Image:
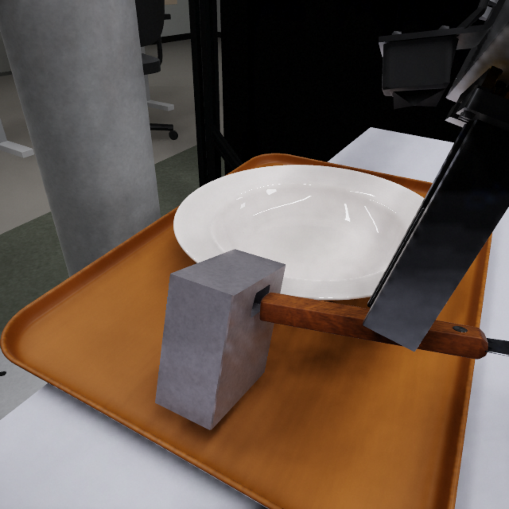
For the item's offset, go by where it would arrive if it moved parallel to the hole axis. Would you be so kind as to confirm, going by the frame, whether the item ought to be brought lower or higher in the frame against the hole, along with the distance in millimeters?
Higher, 1.9 mm
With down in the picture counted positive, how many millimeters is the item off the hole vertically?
1.9 mm
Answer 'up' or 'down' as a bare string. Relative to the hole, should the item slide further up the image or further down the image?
up
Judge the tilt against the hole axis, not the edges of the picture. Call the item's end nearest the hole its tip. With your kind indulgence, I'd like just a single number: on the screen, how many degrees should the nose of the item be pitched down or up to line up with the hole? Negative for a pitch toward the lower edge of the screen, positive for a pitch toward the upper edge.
+8.7°
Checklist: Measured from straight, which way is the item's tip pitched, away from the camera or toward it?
The tip is pitched 3.8° toward the camera.
